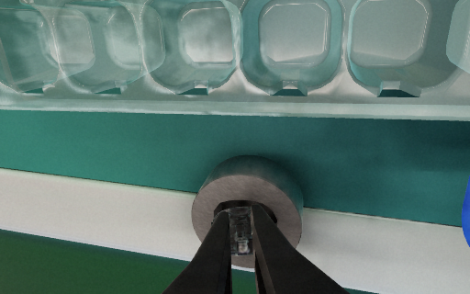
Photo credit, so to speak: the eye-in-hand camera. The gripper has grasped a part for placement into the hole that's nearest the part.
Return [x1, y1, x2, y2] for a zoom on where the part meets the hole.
[180, 174, 300, 294]
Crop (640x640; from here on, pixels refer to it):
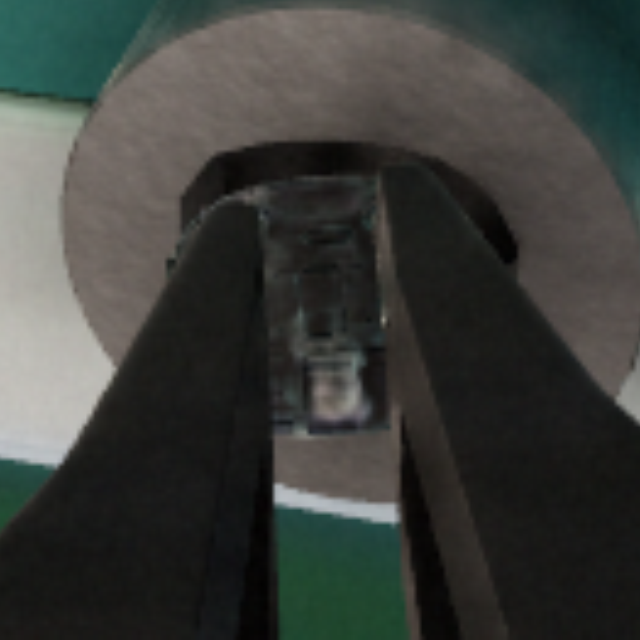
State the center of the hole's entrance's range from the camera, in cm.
13.7 cm
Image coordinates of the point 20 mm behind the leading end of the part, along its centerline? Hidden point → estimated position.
(338, 463)
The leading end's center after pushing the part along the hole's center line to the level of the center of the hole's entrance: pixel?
(338, 272)
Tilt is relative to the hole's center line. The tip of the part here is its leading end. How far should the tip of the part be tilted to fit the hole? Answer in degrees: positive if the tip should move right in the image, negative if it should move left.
+10.6°
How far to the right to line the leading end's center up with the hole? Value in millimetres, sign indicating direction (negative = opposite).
0.3
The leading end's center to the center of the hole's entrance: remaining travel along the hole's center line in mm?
4.1 mm
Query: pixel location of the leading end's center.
(327, 305)
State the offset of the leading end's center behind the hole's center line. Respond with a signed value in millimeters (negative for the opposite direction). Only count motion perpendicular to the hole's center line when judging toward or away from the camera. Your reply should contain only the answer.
0.3
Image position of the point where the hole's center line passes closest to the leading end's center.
(333, 303)
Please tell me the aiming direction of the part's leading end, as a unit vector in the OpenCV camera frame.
[-0.02, -0.25, 0.97]
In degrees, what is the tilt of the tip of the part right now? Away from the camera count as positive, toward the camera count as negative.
+11.5°
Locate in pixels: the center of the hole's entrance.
(343, 270)
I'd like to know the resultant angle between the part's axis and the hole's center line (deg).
15.6°
